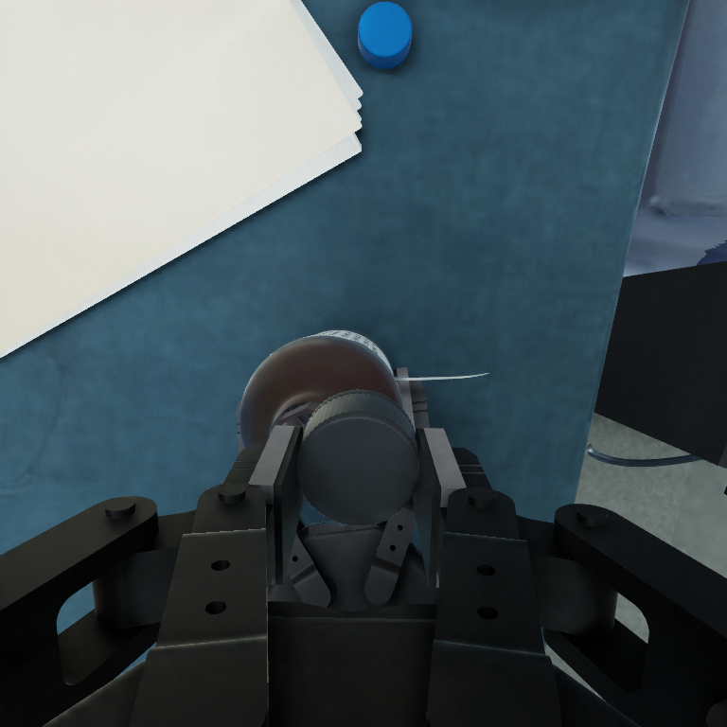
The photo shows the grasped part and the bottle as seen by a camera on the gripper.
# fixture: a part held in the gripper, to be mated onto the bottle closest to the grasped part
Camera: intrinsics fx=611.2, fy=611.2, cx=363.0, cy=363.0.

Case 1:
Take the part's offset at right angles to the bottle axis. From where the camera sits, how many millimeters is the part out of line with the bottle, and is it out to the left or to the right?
16.4 mm, to the right
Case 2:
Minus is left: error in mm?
16.4 mm
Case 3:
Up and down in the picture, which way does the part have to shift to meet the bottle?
Down
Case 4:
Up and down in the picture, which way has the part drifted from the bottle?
Up
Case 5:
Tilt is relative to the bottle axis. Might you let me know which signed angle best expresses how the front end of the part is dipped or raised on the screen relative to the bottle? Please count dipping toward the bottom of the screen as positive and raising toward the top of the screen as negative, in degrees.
-9°
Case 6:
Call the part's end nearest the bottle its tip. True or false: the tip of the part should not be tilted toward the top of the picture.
True
